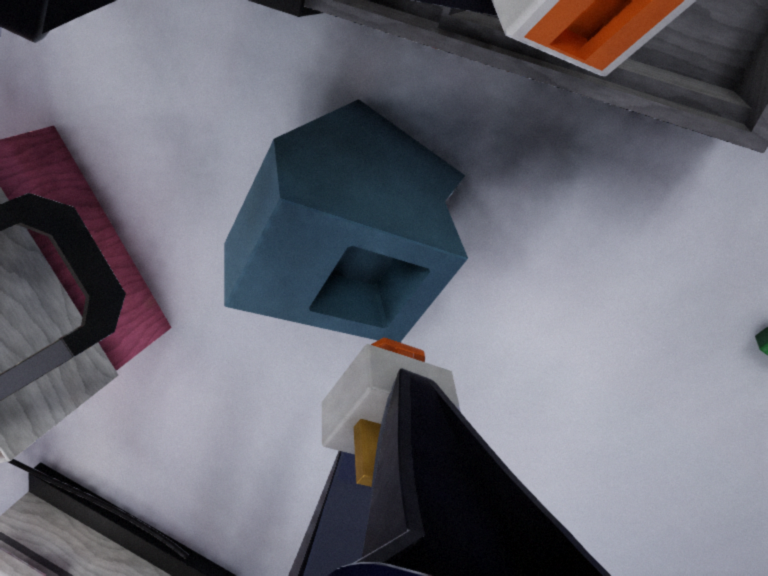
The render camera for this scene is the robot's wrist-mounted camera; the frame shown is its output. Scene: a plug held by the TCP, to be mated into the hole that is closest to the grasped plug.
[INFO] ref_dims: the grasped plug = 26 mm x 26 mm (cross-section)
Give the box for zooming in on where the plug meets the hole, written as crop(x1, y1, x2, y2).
crop(250, 200, 510, 460)
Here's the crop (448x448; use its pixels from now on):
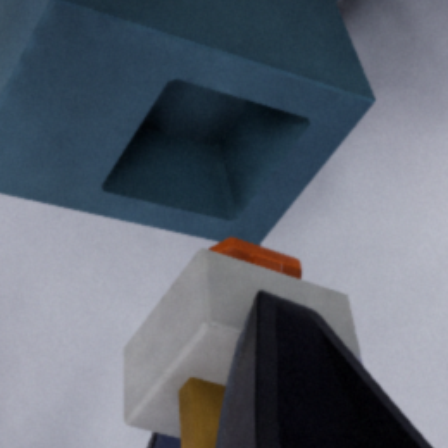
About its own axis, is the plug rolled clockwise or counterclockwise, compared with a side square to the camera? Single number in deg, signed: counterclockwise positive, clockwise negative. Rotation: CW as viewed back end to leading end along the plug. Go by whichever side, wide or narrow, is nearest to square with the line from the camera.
-33
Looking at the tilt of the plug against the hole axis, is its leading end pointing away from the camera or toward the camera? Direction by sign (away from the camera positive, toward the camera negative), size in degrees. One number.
+5
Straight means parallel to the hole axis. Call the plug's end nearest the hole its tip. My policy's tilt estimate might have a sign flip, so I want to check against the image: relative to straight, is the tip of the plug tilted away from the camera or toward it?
The tip is tilted away from the camera.
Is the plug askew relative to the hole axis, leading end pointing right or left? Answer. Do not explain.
Right
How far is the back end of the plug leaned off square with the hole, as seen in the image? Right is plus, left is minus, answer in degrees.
-5°
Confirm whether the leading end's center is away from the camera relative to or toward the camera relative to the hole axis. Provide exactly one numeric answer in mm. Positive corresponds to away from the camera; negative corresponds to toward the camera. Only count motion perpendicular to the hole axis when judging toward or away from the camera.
+6.7
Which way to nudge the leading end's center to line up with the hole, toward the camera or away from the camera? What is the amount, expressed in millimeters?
6.7 mm toward
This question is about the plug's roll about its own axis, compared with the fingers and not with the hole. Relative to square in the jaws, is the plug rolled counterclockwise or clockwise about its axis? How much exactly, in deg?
1 degree clockwise
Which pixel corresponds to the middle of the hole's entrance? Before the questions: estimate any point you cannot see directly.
x=205, y=155
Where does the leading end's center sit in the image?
x=231, y=288
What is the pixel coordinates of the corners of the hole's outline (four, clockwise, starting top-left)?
x=170, y=77, x=313, y=119, x=234, y=221, x=98, y=190
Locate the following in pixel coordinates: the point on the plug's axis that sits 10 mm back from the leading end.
x=236, y=338
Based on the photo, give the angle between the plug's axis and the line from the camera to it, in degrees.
50
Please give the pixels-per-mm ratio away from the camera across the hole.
4.1
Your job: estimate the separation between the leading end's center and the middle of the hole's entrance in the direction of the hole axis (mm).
22.9
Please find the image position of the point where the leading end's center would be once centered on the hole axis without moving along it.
x=230, y=261
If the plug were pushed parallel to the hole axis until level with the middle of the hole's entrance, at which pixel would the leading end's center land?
x=207, y=182
